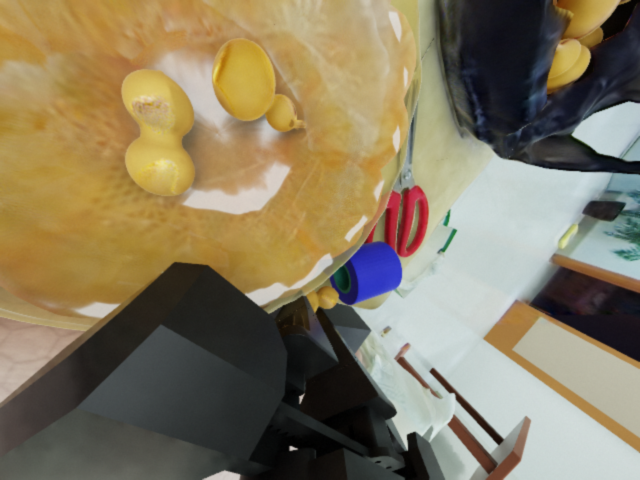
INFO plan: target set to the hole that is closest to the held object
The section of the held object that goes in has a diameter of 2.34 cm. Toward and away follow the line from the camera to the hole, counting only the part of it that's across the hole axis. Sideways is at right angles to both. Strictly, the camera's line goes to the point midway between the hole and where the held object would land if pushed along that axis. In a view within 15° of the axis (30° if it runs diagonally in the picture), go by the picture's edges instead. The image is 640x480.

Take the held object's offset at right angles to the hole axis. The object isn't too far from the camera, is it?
No, it isn't.
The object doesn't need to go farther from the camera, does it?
Yes, it does.
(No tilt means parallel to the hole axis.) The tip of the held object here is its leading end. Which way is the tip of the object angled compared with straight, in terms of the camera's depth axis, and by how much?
Toward the camera, 15°
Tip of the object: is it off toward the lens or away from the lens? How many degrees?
Toward the lens, 15°
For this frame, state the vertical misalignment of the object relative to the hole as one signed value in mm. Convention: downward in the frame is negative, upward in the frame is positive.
-14 mm
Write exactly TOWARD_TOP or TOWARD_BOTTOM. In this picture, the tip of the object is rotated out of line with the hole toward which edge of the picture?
TOWARD_BOTTOM
